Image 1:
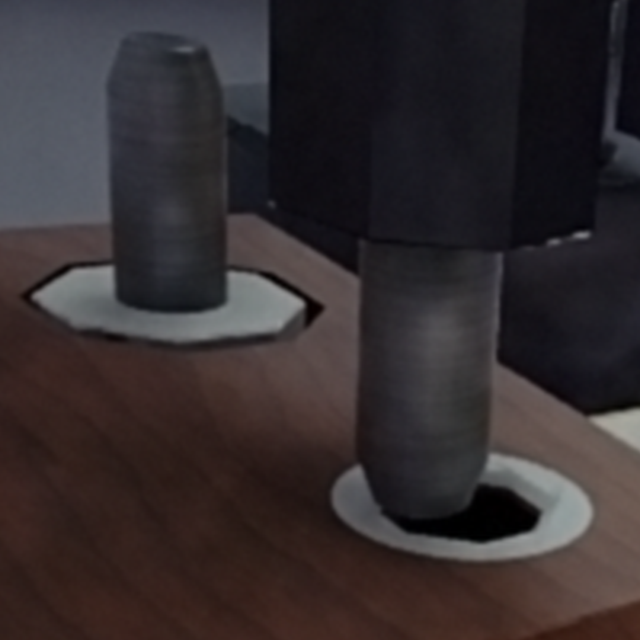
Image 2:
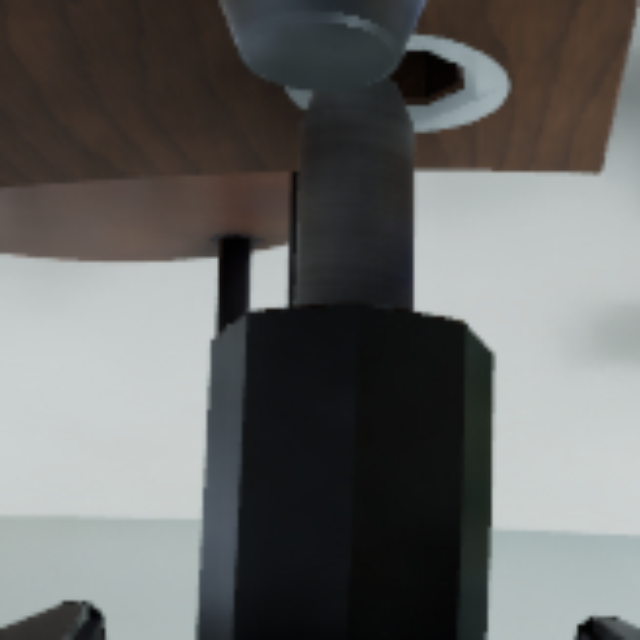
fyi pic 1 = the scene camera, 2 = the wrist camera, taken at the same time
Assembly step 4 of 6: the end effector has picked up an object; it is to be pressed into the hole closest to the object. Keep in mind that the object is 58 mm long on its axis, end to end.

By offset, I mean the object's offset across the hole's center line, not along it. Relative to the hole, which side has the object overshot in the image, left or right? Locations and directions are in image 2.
Left

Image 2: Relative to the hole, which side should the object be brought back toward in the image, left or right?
Right
